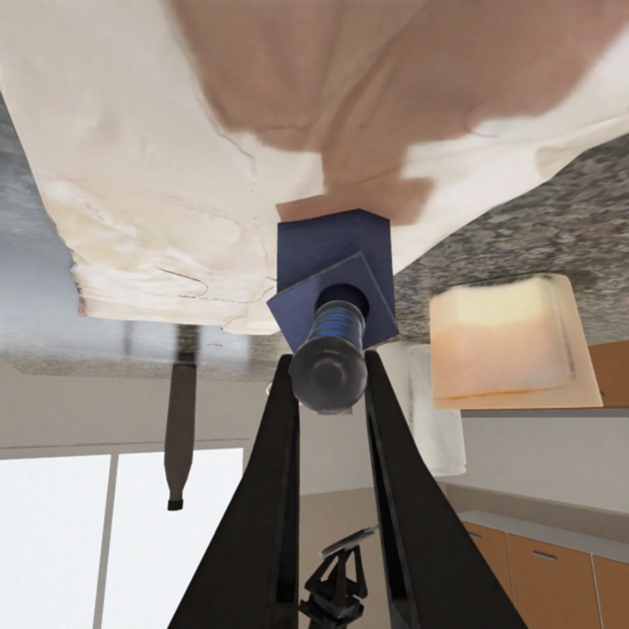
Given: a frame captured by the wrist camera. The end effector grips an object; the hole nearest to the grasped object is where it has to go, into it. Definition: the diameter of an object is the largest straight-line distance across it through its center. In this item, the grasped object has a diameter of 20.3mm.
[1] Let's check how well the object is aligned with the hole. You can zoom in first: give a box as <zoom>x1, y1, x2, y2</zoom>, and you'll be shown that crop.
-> <zoom>260, 250, 450, 440</zoom>
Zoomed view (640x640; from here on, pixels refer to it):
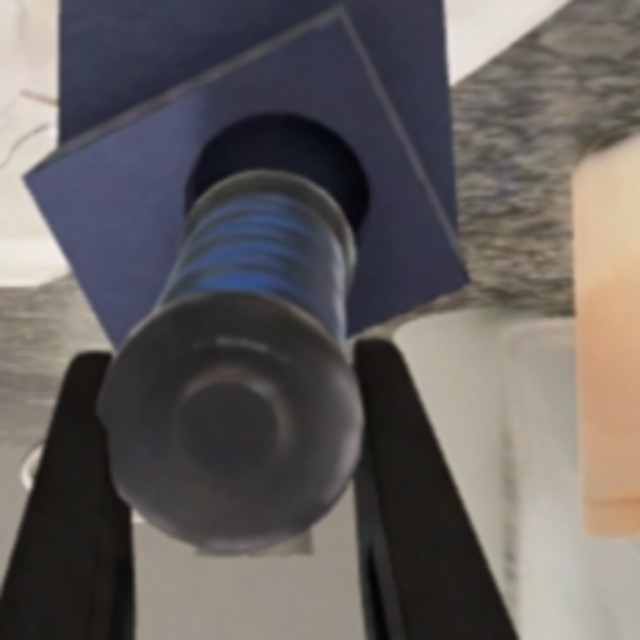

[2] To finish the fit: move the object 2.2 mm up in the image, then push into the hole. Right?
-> Yes. It's already straight, so go ahead.

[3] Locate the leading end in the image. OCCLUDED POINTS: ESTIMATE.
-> (266,254)

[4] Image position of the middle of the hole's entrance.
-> (276,205)

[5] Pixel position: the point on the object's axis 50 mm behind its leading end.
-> (235,396)

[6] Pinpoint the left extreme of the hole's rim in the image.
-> (183,202)

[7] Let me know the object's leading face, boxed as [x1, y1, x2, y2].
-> [179, 168, 354, 338]

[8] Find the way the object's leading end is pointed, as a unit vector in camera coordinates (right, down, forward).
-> [0.11, -0.20, 0.97]

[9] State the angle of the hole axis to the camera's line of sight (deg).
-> 13°

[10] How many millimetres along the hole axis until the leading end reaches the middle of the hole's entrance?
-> Unclear from nearly end-on: about 13 to 31 mm. A side view would help.

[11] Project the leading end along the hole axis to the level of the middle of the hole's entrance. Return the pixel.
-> (275,221)

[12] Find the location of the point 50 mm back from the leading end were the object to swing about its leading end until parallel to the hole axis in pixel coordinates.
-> (226,407)
